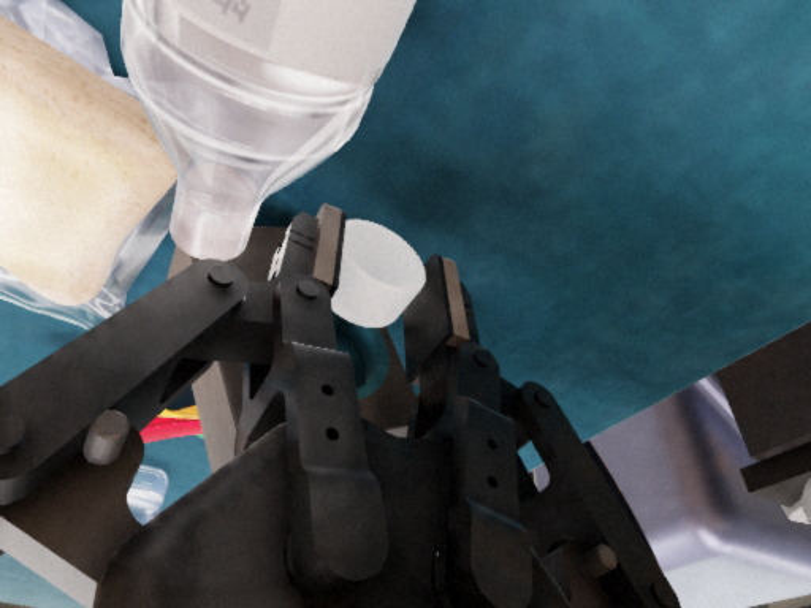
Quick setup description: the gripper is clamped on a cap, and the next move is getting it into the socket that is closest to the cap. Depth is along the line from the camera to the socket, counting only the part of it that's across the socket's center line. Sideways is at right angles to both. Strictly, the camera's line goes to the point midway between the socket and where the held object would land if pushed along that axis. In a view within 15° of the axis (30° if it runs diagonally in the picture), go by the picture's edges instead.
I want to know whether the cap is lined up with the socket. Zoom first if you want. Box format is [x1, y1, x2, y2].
[250, 210, 450, 410]
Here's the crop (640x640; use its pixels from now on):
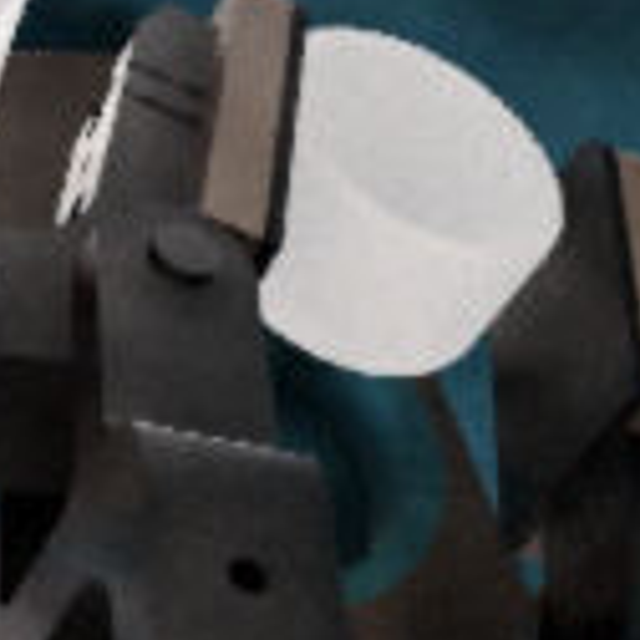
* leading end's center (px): (338, 265)
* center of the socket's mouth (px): (271, 434)
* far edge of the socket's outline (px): (336, 340)
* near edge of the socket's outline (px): (196, 542)
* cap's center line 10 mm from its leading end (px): (385, 195)
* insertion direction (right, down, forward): [-0.47, 0.57, 0.68]
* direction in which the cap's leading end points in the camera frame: [-0.50, 0.66, 0.56]
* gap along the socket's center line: 24 mm
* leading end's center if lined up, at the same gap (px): (362, 309)
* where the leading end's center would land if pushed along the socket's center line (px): (250, 392)

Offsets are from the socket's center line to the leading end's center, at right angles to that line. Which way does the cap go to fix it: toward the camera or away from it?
Toward the camera, 3 mm.

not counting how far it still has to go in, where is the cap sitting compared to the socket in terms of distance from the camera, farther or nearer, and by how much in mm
farther, 3 mm

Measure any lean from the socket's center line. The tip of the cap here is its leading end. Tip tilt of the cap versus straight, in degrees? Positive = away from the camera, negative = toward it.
-8°
